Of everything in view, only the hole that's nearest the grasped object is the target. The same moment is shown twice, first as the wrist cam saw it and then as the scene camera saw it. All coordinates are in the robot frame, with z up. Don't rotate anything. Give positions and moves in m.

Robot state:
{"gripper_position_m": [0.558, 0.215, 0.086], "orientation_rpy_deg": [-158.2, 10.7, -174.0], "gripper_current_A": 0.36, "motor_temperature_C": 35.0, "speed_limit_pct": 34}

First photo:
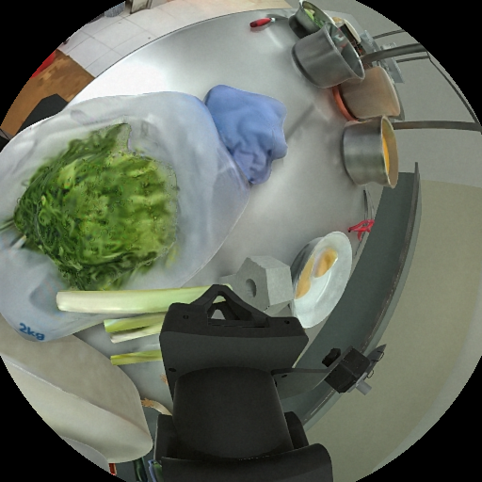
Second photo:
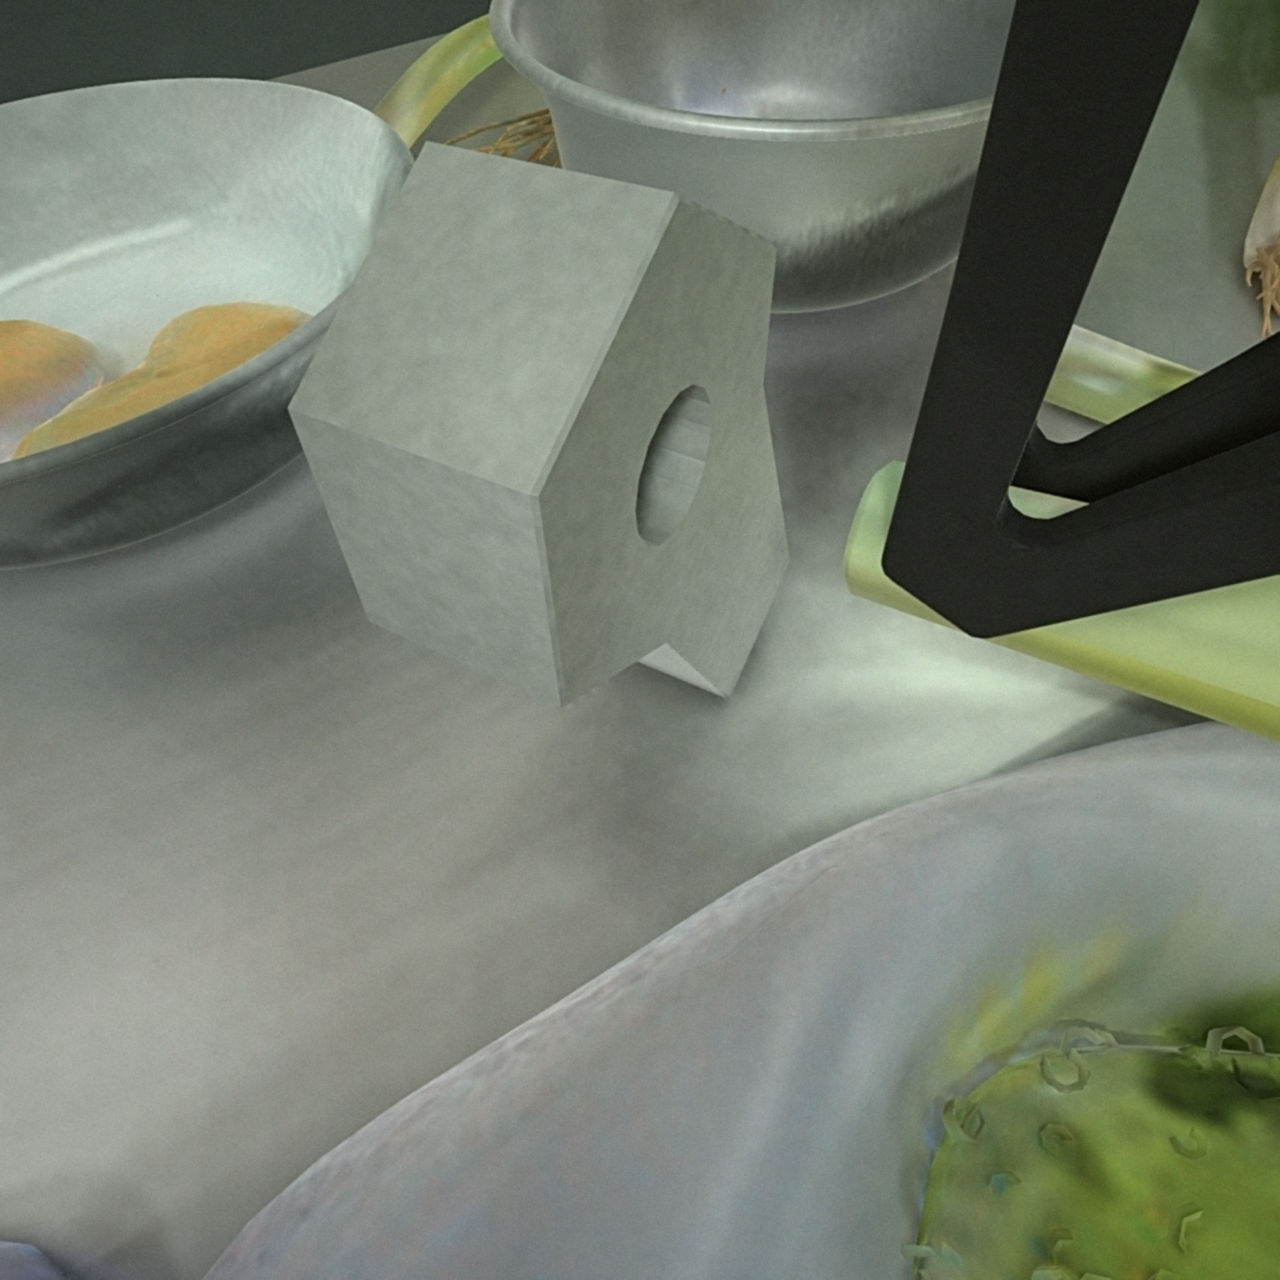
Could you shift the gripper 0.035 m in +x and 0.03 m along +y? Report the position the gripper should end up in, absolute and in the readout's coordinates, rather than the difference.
[0.593, 0.245, 0.086]
